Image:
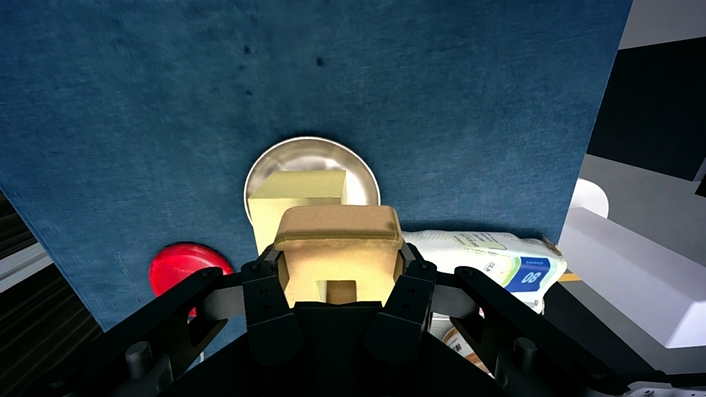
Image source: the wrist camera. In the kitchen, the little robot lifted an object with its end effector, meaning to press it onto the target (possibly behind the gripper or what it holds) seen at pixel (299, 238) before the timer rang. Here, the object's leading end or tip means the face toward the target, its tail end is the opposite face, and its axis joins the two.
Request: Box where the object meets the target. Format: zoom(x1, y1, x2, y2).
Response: zoom(200, 100, 480, 380)
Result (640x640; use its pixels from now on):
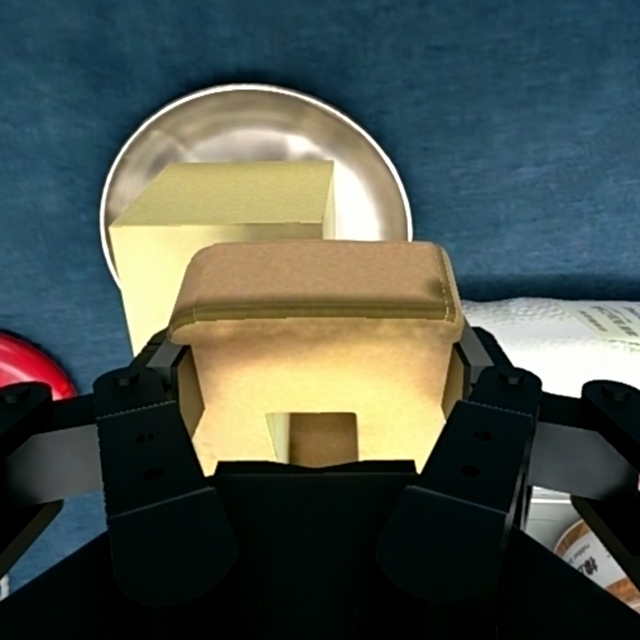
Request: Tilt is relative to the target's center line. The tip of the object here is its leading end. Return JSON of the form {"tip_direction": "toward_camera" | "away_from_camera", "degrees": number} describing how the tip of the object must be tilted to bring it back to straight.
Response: {"tip_direction": "away_from_camera", "degrees": 13}
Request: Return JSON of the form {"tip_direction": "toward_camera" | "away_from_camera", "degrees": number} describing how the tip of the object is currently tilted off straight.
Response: {"tip_direction": "toward_camera", "degrees": 13}
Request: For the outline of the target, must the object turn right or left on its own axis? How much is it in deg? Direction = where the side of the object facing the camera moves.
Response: 0°
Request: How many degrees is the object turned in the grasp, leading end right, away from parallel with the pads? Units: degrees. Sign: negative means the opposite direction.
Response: 0
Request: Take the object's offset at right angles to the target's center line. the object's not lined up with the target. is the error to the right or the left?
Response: to the right
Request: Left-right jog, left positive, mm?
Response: 34 mm
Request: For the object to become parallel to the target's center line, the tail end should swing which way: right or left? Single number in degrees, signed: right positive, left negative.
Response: -3
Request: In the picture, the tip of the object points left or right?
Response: left
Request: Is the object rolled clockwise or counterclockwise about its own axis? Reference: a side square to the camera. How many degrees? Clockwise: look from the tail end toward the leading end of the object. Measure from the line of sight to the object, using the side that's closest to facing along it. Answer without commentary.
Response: Counterclockwise, 2°
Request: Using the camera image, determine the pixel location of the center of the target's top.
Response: (226, 317)
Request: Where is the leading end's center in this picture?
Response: (320, 366)
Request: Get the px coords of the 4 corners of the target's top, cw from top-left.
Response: (107, 226), (327, 227), (328, 395), (138, 396)
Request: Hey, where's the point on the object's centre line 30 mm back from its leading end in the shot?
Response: (318, 452)
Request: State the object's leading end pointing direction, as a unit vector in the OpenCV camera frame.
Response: [-0.02, -0.60, 0.80]
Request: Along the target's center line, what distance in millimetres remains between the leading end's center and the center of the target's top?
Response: 20 mm
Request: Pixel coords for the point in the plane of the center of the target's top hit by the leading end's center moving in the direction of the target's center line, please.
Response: (322, 330)
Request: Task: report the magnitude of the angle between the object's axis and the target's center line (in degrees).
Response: 13°
